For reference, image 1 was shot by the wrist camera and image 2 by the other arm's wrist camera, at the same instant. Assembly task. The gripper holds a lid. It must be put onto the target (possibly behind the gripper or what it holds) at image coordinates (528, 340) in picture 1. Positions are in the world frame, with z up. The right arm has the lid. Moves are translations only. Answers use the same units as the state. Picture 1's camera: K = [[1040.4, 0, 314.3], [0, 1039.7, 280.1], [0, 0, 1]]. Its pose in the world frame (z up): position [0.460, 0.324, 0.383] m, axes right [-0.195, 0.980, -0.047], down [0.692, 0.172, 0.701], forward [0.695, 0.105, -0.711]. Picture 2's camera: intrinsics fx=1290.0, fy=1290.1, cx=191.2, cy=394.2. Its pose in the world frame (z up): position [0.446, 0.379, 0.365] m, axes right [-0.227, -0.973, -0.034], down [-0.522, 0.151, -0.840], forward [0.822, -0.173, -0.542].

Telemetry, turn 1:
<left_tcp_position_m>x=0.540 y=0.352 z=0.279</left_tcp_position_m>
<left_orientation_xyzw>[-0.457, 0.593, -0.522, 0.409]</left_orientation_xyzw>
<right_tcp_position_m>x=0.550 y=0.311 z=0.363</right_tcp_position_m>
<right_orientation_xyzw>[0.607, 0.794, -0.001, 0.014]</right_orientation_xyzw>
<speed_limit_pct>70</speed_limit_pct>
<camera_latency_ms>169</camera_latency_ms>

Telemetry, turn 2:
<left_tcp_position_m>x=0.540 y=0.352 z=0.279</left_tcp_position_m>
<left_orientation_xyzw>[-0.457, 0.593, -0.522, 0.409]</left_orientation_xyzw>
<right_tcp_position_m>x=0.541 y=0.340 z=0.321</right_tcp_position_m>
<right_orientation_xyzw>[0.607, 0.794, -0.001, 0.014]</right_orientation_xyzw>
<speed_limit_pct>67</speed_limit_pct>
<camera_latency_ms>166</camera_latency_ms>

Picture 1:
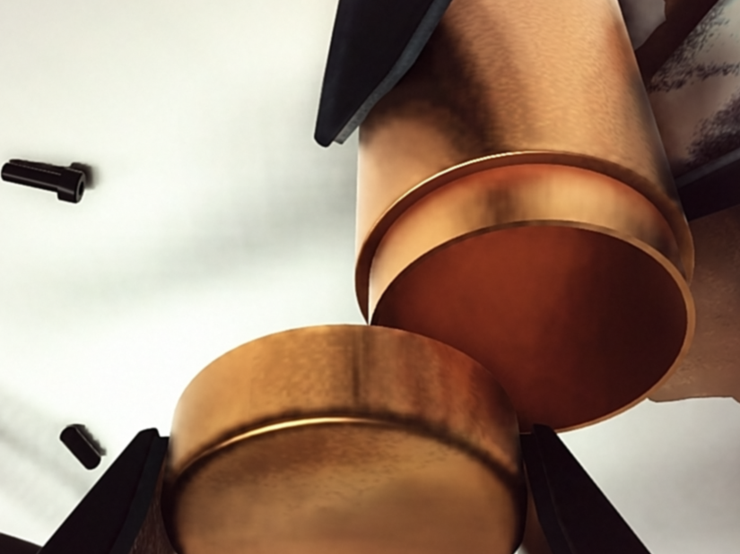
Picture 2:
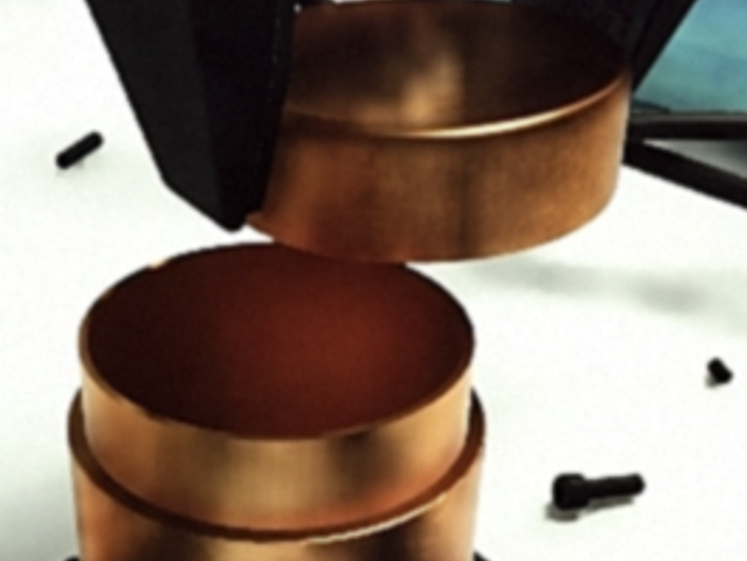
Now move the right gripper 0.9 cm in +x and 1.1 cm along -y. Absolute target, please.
x=0.550 y=0.329 z=0.321
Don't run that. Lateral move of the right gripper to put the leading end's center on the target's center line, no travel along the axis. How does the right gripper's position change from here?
x=-0.012 y=0.015 z=0.000
